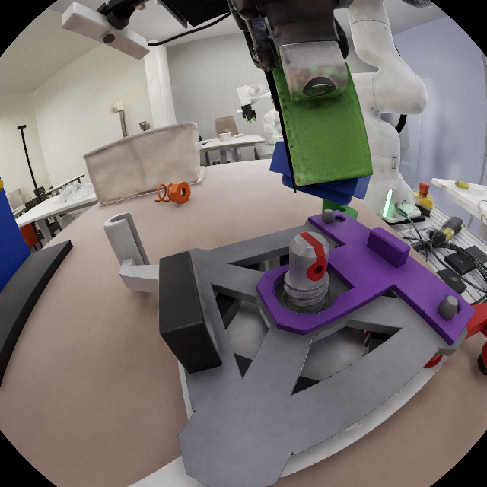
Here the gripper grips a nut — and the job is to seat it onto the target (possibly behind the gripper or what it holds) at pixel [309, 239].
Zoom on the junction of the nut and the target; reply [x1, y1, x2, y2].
[260, 150, 390, 280]
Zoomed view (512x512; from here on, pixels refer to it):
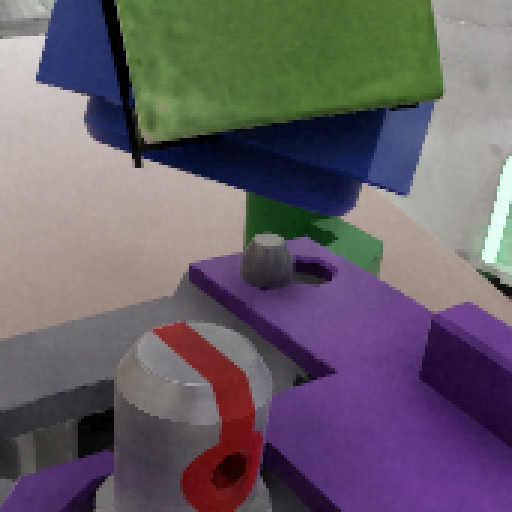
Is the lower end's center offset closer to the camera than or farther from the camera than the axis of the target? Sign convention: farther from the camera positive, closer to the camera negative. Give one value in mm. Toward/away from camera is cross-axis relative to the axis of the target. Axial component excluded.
+8.1
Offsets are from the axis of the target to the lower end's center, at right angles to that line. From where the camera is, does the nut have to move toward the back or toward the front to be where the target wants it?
front
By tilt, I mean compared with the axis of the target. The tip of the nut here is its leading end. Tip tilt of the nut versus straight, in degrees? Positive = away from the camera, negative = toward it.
-16.0°
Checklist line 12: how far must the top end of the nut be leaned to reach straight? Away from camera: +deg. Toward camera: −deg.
-16.0°
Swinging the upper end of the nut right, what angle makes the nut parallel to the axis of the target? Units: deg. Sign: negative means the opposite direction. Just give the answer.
-14.7
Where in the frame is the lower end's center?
[216, 173]
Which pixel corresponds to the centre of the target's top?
[195, 350]
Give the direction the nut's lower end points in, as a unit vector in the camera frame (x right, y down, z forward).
[-0.22, 0.91, 0.36]
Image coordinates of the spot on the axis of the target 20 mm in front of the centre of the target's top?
[202, 154]
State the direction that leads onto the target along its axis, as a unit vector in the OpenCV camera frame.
[0.11, 0.84, 0.53]
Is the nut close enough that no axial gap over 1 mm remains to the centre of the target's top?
No
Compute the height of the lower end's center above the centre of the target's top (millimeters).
15.4 mm
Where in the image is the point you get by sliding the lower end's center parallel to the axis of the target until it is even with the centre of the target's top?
[210, 312]
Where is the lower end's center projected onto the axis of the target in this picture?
[201, 202]
